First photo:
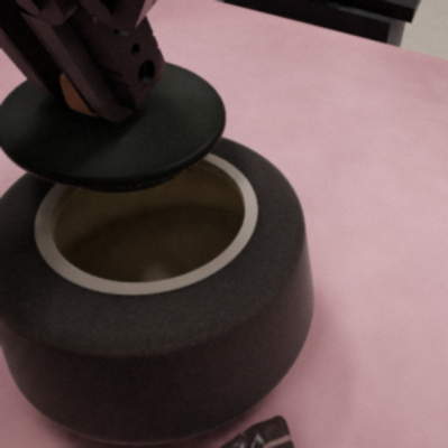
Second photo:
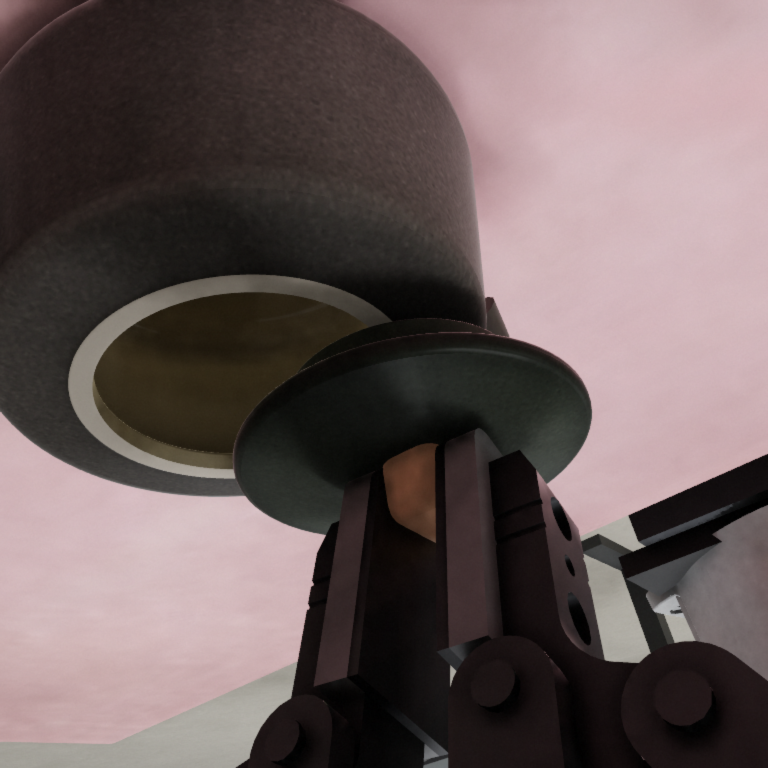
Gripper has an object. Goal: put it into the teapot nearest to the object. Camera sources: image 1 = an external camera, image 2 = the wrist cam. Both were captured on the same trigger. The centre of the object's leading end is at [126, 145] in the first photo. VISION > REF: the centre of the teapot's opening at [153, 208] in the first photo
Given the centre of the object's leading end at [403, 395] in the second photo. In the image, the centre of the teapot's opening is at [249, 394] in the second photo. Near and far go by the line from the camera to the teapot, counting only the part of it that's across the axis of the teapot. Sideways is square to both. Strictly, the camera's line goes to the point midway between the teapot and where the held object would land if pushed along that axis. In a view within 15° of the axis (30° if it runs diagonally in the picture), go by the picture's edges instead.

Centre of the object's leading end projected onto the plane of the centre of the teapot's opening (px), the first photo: [127, 151]
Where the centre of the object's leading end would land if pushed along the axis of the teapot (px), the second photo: [401, 385]
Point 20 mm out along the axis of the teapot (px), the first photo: [140, 154]
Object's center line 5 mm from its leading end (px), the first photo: [123, 132]
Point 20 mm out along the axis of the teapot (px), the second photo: [256, 497]
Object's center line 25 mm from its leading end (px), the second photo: [428, 523]
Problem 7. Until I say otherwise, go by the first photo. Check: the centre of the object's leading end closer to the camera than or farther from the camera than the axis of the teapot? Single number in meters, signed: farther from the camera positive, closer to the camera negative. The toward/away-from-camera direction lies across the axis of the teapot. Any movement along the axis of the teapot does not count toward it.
0.0267
